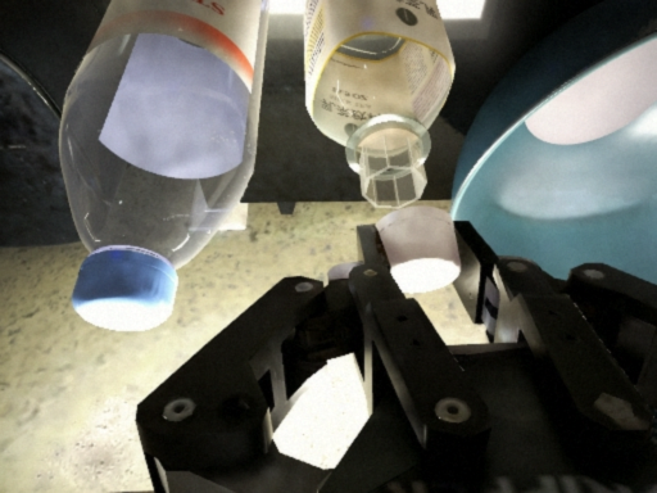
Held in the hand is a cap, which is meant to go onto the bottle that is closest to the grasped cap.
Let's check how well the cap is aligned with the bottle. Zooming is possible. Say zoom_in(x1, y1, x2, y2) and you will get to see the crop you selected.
zoom_in(310, 150, 510, 350)
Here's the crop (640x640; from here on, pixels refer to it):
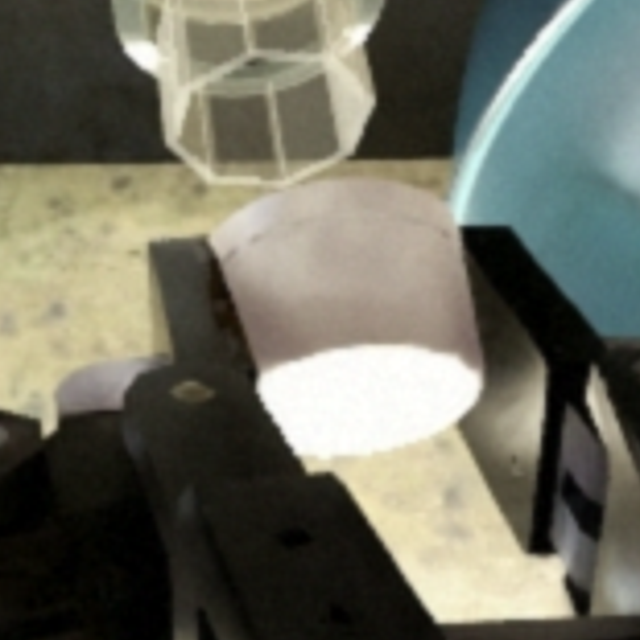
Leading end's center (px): [328, 251]
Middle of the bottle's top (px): [268, 122]
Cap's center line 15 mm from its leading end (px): [346, 365]
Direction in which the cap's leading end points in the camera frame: [-0.04, -0.86, 0.51]
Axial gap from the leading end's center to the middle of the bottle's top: 11.1 mm
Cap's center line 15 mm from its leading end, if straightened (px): [347, 360]
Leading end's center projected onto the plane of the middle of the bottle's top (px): [315, 176]
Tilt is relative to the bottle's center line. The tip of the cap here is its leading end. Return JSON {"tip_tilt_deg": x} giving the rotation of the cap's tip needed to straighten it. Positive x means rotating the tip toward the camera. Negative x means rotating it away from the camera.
{"tip_tilt_deg": -4.0}
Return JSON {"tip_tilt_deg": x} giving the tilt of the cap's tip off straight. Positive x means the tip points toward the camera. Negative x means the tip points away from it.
{"tip_tilt_deg": 4.0}
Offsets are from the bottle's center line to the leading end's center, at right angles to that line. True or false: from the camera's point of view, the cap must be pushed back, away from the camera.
False
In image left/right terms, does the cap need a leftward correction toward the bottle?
Yes
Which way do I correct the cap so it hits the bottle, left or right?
left
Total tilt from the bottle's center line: 4.1°
